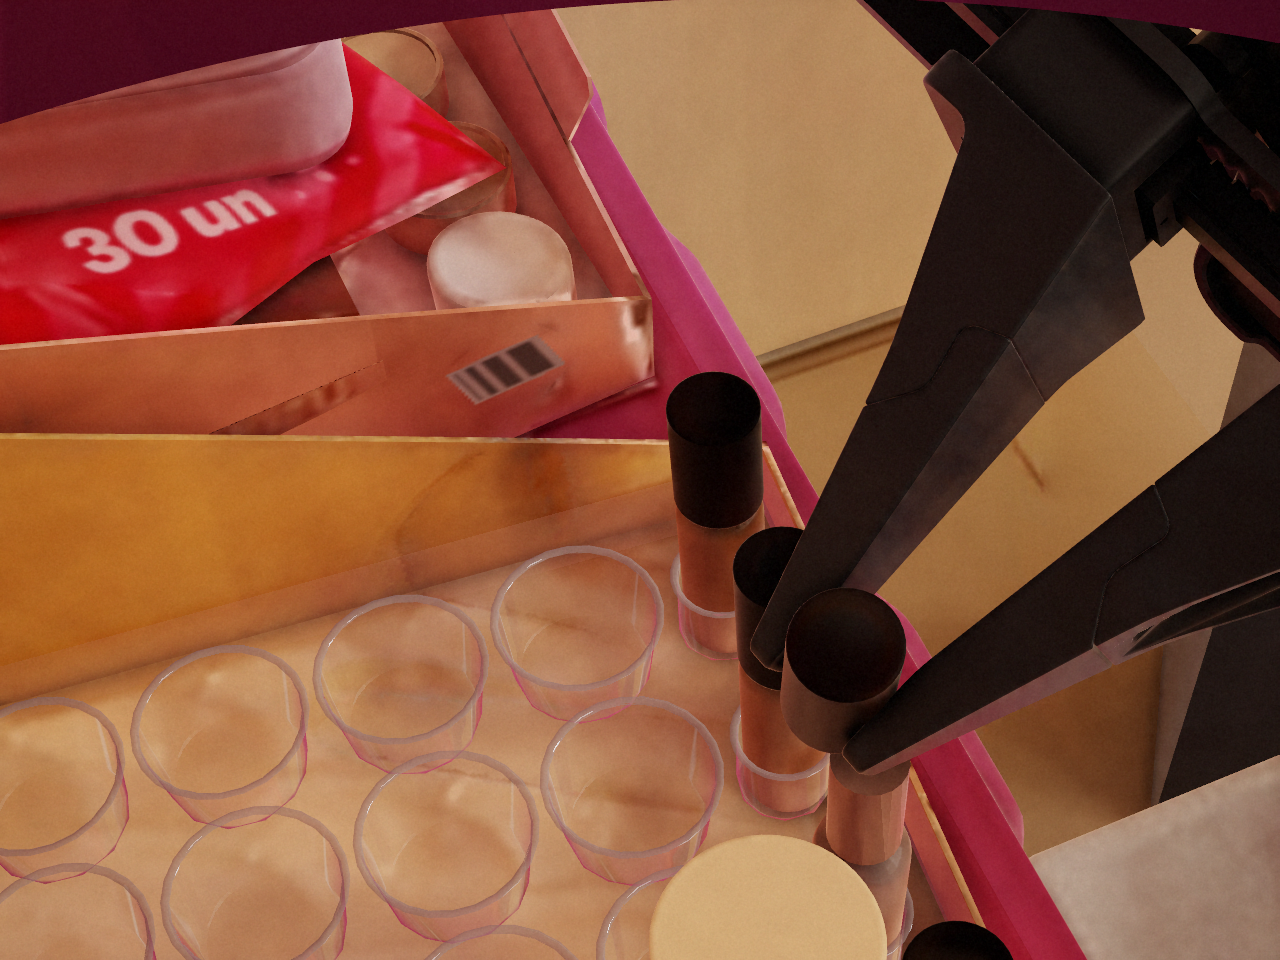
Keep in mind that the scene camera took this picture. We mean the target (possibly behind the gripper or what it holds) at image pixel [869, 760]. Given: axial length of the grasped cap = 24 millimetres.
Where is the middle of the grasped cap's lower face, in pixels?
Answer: (835, 700)
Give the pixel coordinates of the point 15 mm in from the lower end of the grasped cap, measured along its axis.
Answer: (841, 667)
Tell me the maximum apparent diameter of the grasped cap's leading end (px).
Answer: 112
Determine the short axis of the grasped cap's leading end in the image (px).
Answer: 106
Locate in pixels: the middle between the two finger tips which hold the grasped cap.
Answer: (803, 706)
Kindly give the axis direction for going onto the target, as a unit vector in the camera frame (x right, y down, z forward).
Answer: [0.05, 0.61, 0.79]
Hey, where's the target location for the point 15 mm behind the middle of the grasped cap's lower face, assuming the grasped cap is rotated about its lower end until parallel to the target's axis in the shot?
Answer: (839, 638)
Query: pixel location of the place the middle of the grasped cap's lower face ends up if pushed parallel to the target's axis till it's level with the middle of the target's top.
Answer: (833, 751)
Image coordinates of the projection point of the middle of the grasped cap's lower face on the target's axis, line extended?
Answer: (874, 709)
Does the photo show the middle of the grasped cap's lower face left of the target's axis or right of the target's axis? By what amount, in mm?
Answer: 5.1 mm left
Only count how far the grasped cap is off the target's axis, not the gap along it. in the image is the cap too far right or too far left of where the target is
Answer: too far left
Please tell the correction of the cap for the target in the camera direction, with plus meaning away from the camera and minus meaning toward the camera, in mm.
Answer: -0.9 mm
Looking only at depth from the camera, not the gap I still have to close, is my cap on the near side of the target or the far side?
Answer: It's on the far side.
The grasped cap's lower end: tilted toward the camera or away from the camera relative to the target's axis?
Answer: away
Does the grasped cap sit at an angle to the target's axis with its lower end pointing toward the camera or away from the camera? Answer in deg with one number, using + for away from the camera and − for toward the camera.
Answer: 15
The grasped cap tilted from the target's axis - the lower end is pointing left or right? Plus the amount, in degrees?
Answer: 2 deg left
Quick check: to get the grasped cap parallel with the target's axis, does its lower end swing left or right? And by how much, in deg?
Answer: 2 deg right
